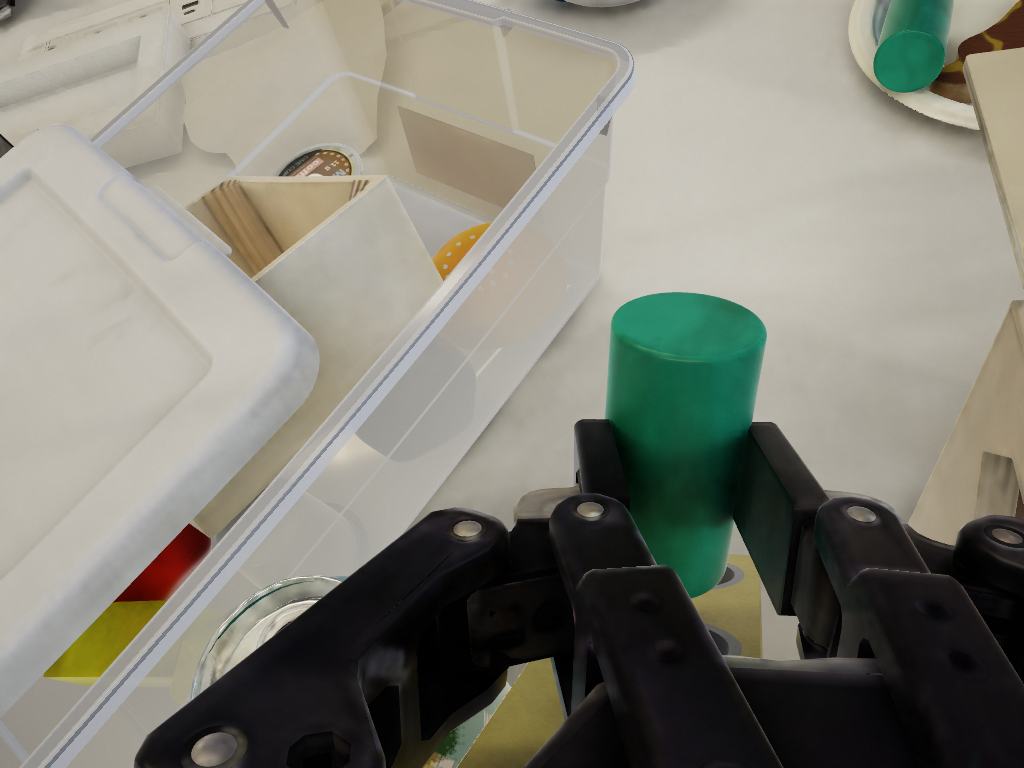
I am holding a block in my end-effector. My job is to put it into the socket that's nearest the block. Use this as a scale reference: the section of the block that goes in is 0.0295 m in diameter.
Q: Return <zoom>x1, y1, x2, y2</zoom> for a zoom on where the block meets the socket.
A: <zoom>410, 228, 950, 768</zoom>
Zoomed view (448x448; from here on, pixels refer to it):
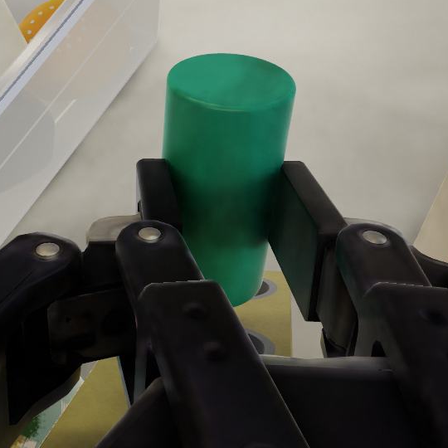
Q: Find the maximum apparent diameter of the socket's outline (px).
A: 114
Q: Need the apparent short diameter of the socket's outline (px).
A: 42
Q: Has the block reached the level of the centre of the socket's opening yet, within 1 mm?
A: No
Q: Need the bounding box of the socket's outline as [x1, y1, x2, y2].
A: [150, 325, 264, 367]
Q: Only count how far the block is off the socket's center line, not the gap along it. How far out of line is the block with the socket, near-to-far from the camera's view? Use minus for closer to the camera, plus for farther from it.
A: +5.3 mm
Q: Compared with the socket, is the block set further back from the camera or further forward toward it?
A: Further back
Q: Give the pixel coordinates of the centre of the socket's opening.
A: (206, 344)
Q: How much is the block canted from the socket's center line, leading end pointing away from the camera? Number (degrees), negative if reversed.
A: 27
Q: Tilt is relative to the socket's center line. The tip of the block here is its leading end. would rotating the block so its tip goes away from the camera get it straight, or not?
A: no
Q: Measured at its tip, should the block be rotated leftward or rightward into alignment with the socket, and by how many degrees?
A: Rightward, 6°
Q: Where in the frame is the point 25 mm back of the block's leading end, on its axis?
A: (216, 198)
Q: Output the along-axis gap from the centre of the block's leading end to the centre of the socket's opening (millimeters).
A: 18.5
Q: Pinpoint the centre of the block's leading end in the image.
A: (207, 272)
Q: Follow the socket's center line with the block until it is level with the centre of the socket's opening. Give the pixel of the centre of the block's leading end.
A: (209, 337)
